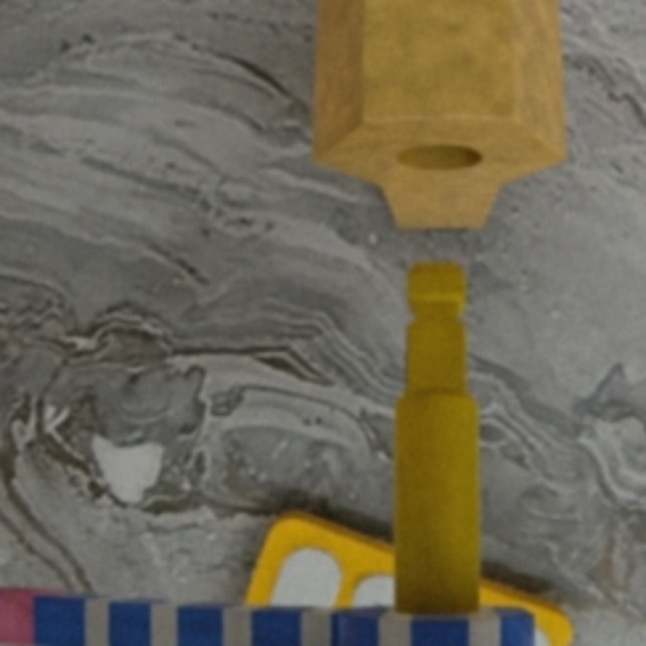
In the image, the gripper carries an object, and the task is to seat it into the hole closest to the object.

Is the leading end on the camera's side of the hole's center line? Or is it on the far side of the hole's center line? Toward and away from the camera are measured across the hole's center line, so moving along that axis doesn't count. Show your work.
Leading end at [436, 269], hole at [439, 158]
Gap along the axis ≈ 21.1 mm
Pushed straight in, it lands at [435, 139]
Its miss has a component of 19.2 px towards the camera
Scale that way ≈ 1.9 px/mm
Offset = 19.2 / 1.9 = 10.1 mm
Final answer: Camera's side
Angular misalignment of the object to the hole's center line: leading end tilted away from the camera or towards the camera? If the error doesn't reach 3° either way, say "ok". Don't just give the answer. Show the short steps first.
If it were straight, the object would be seen about 82° from end-on
It's seen about 66° from end-on
Its rear end leans 82 - 66 = 16° towards the camera, so its leading end points away from the camera
Final answer: Away
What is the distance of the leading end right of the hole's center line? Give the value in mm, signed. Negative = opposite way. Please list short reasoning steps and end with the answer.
Leading end at [436, 269], hole at [439, 158]
Gap along the axis ≈ 21.1 mm
Pushed straight in, it lands at [435, 139]
Its miss has a component of 4.3 px left
Scale that way ≈ 6.15 px/mm
Offset = 4.3 / 6.15 = 0.7 mm
Final answer: -0.7
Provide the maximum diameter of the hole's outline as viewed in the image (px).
87
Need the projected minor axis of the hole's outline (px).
26
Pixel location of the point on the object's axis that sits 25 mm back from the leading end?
[436, 431]
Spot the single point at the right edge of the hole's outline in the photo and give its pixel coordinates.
[483, 158]
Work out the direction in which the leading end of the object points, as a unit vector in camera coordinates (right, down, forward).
[0.00, -0.99, 0.16]
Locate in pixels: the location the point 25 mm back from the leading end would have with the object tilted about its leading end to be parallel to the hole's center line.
[437, 433]
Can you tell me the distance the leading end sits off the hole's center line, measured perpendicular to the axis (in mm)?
10.1
